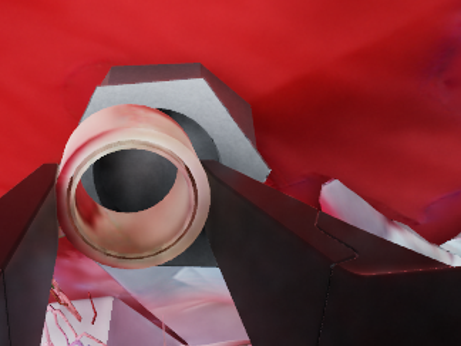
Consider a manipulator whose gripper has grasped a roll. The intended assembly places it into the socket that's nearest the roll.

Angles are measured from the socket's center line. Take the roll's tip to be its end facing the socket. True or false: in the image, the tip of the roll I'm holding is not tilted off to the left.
False

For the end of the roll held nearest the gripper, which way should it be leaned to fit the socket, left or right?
left

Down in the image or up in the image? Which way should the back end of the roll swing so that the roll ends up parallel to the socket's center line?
up

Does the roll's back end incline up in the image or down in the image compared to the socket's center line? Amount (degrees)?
down, 16°

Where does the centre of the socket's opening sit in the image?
x=155, y=173

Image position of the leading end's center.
x=127, y=167

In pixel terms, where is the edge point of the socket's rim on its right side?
x=225, y=176

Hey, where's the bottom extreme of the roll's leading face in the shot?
x=127, y=226

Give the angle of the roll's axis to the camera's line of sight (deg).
27°

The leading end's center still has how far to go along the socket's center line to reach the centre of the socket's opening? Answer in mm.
Hard to tell when looking along the axis: roughly 0 to 13 mm. A look from the side would settle it.

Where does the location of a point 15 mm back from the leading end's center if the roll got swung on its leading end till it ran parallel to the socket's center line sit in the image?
x=120, y=178

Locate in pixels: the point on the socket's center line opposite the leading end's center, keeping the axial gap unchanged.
x=154, y=179

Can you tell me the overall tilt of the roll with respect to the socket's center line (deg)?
19°
